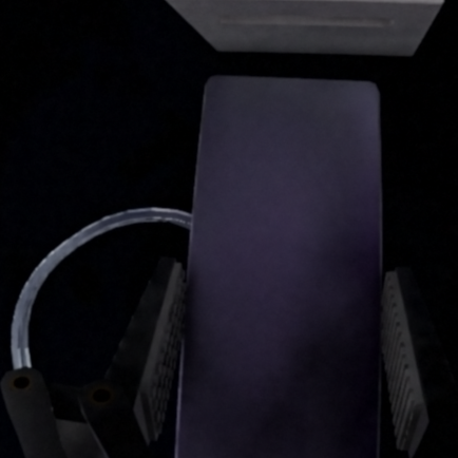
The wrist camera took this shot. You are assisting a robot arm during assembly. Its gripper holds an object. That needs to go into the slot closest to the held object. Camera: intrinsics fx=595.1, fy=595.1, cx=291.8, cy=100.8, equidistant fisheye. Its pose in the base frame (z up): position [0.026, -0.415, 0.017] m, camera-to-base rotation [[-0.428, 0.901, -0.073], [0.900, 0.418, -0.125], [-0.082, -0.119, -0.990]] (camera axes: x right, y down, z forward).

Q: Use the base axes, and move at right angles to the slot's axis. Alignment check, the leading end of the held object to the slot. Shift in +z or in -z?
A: +z
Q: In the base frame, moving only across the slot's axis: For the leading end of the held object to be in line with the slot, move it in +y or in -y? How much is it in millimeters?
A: +y, 3 mm
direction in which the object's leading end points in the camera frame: [0.04, -0.90, 0.43]
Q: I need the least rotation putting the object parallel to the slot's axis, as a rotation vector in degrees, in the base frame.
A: [-7, 17, -2]
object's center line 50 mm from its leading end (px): [287, 214]
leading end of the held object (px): [292, 81]
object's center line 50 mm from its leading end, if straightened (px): [286, 218]
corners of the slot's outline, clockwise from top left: [211, 14], [395, 18], [392, 27], [218, 23]
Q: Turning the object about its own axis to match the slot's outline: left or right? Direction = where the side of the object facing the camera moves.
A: left
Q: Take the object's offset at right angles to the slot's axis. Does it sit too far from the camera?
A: Yes.
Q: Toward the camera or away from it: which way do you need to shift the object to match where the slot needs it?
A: Toward
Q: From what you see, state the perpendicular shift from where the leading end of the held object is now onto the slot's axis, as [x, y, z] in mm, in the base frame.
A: [-1.5, 3.4, 10.9]
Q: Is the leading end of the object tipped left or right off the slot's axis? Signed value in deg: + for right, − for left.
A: 0
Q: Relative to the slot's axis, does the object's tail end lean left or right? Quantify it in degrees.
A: 0°
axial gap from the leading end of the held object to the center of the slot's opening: 20 mm
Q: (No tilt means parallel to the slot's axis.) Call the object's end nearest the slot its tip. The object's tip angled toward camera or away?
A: away
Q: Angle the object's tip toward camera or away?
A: toward
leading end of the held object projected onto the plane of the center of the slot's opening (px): [295, 27]
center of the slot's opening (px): [303, 20]
